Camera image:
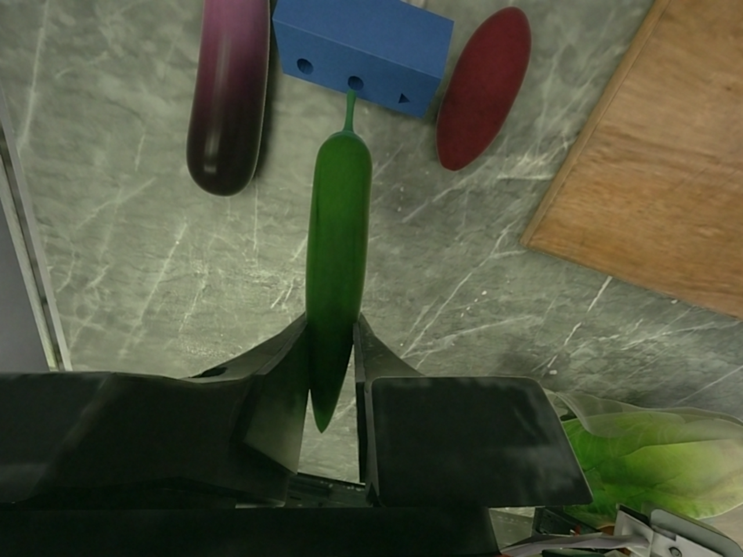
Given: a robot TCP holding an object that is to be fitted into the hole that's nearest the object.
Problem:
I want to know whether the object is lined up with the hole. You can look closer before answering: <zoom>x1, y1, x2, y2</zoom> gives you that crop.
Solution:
<zoom>300, 60, 420, 180</zoom>
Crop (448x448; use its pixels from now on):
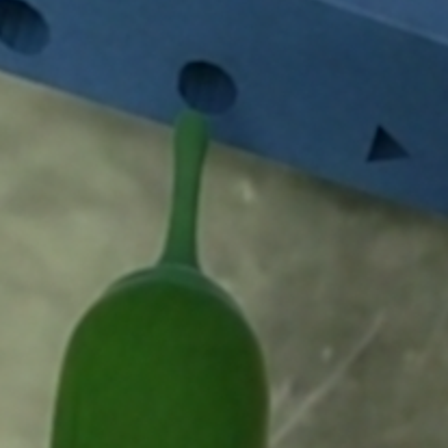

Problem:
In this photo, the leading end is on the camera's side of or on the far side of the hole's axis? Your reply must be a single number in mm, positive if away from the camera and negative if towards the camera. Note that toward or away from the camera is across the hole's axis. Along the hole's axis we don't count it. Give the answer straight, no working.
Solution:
-4

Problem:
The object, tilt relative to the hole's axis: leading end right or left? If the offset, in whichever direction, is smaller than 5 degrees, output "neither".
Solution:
Left

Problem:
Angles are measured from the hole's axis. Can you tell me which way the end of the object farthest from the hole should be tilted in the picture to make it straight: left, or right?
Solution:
Left
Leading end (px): (192, 122)
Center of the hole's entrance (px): (206, 88)
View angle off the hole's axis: 49 degrees
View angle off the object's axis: 50 degrees
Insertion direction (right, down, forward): [0.21, -0.97, 0.13]
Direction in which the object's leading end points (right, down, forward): [0.07, -0.99, 0.10]
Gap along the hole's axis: 9 mm
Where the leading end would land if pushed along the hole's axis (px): (206, 65)
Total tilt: 9 degrees
